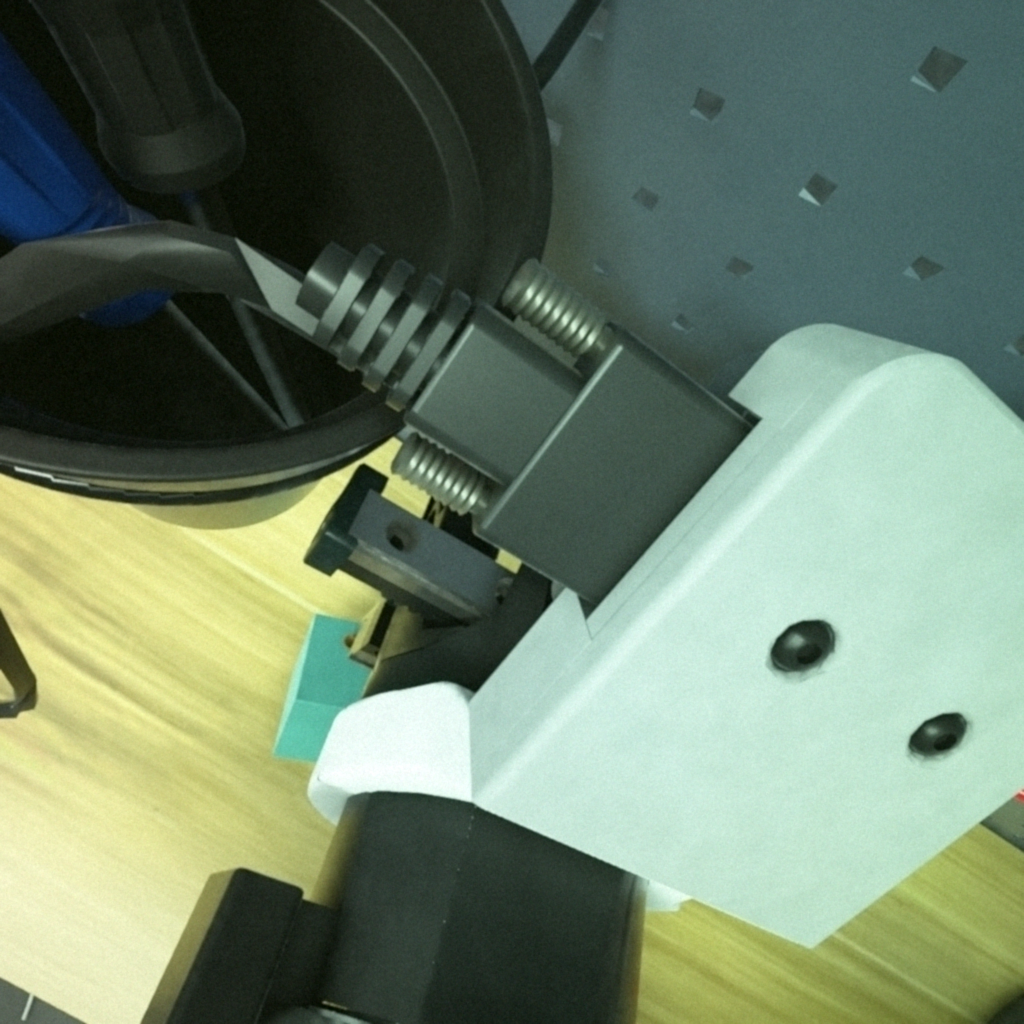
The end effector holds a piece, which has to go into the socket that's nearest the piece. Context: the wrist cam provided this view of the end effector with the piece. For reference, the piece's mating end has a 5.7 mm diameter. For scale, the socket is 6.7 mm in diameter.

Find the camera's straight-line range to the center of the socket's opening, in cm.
27.8 cm
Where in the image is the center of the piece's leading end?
(354, 635)
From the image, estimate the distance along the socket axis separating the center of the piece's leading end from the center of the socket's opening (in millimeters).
4.0
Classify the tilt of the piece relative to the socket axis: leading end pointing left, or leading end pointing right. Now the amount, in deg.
Hard to tell from this view: somewhere between 18 degrees left and 12 degrees right. A closer look or another angle would help.
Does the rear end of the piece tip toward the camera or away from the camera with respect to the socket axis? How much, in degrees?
Unclear from this view: somewhere between 23 degrees toward and 7 degrees away. A closer look or another angle would help.
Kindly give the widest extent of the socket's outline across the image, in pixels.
16
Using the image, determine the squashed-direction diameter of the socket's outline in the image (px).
14
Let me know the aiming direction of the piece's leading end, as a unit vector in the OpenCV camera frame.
[-0.58, 0.51, 0.64]
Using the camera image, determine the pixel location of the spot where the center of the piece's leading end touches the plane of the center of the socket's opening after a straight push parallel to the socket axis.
(351, 640)
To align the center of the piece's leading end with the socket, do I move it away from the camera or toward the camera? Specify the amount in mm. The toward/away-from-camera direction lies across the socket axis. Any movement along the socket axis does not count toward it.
0.5 mm toward
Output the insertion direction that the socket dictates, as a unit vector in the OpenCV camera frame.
[-0.41, 0.65, 0.64]
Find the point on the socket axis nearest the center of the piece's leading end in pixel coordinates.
(354, 636)
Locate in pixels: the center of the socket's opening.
(352, 641)
